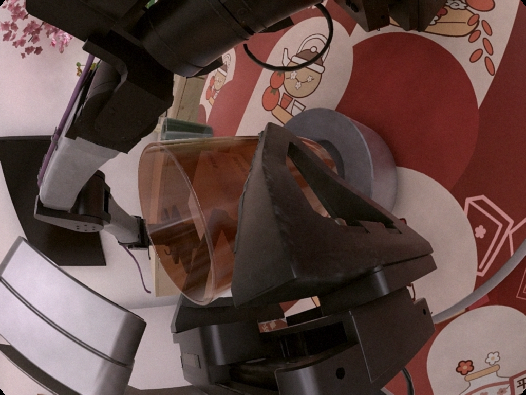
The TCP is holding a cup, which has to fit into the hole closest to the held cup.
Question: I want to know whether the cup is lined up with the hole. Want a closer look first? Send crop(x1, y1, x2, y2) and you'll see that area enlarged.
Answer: crop(110, 60, 390, 340)
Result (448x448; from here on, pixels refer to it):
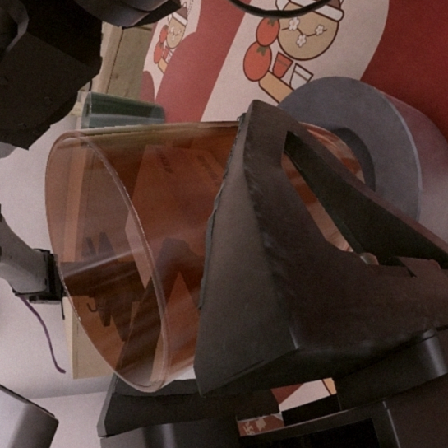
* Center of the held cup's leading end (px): (297, 197)
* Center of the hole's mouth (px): (312, 193)
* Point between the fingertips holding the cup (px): (213, 191)
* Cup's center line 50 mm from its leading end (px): (205, 228)
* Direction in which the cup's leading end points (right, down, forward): [0.68, -0.24, 0.70]
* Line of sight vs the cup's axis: 37 deg
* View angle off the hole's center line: 44 deg
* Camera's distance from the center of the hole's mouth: 16.0 cm
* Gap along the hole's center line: 12.9 mm
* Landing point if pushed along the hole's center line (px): (318, 199)
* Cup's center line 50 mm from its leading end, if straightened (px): (186, 191)
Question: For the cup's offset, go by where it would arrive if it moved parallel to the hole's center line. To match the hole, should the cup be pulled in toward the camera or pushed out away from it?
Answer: Pushed out
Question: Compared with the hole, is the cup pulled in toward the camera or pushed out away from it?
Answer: Pulled in
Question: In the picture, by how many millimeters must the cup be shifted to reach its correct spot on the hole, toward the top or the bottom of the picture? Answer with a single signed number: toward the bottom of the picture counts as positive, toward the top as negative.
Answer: -2.3 mm
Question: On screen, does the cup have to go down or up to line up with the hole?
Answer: Up
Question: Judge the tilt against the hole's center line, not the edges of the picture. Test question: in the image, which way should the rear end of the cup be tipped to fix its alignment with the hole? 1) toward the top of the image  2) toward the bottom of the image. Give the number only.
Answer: 1
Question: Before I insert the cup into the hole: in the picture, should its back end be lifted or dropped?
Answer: Lifted
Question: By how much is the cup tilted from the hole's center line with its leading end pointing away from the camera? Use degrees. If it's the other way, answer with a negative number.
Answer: 12
